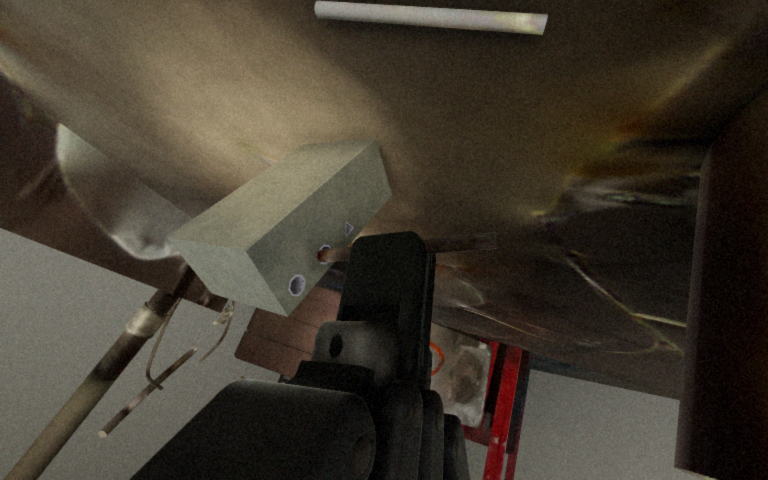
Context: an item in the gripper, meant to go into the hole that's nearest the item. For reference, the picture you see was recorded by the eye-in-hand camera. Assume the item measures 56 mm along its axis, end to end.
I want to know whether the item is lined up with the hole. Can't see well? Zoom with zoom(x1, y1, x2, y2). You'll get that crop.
zoom(270, 200, 370, 300)
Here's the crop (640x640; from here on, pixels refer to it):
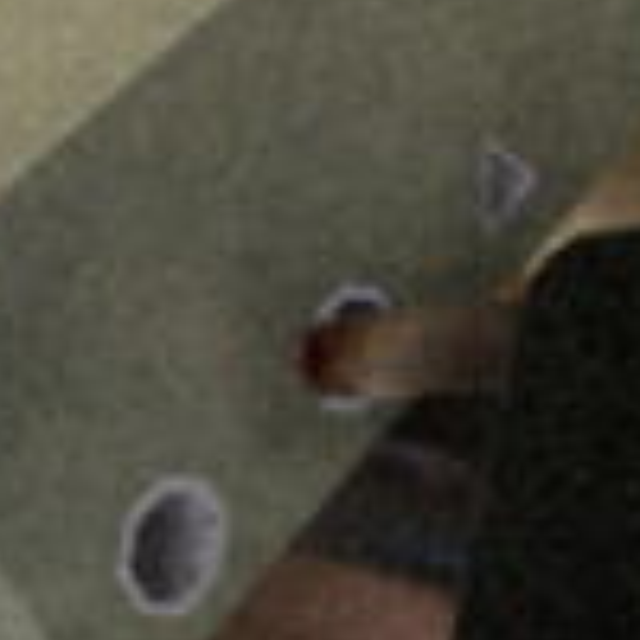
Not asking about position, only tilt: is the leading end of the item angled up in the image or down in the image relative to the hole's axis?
Down
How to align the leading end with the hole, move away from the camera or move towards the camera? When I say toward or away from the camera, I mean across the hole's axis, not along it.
Away
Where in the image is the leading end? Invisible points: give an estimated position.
(329, 358)
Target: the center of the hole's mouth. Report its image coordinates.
(353, 349)
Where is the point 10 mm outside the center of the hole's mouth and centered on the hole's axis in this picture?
(500, 371)
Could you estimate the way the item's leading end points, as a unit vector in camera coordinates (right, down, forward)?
[-0.89, 0.09, 0.45]
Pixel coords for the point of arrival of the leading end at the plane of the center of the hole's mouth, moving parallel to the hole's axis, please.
(308, 355)
